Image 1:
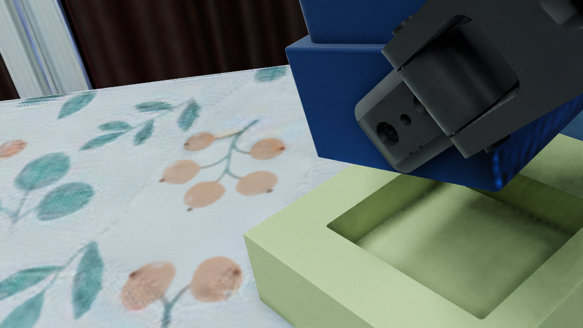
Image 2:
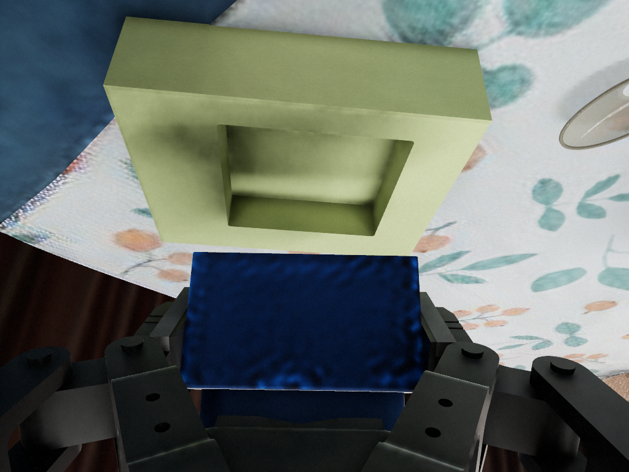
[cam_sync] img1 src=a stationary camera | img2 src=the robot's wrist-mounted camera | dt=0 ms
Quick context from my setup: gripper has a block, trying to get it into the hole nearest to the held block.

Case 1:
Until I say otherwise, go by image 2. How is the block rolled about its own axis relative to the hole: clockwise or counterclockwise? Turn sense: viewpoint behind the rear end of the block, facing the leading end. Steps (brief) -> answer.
Across its leading end, its midline runs from (213, 278) to (398, 282)
Matched to the hole, that would run from (212, 276) to (396, 284)
So it's rolled about 5° counterclockwise
Answer: counterclockwise
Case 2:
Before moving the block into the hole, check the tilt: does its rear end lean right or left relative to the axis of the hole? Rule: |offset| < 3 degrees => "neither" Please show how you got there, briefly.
Leading end at (306, 280)
30 mm back along its center line: (304, 371)
If it were straight, that would be at (302, 369)
The difference has a component of 1.2 px right
At about 3.17 px/mm, that's 1.2 / 3.17 = 0.4 mm
Its rear end leans asin(0.4 / 30) = 1° that way, so its leading end points left
Answer: neither
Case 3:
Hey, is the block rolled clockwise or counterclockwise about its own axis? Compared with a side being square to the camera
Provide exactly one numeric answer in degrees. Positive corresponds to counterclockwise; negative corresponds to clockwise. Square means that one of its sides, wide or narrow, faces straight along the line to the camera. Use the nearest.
1
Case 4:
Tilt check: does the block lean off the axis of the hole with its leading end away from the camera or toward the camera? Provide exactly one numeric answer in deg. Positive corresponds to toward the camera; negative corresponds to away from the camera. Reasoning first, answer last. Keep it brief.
Leading end at (306, 280)
30 mm back along its center line: (304, 371)
If it were straight, that would be at (302, 369)
The difference has a component of 4.2 px away from the camera
At about 0.77 px/mm, that's 4.2 / 0.77 = 5.5 mm
Its rear end leans asin(5.5 / 30) = 11° that way, so its leading end points toward the camera
Answer: 11
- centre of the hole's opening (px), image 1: (459, 216)
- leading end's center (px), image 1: (459, 120)
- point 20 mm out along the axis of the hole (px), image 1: (459, 167)
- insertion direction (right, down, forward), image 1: [0.16, 0.82, 0.55]
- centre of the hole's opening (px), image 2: (308, 189)
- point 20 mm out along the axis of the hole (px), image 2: (306, 235)
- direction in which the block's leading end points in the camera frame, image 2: [0.02, -0.95, 0.32]
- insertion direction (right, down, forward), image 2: [0.02, -0.87, 0.49]
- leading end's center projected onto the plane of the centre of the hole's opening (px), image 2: (309, 188)
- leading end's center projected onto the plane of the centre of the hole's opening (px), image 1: (460, 217)
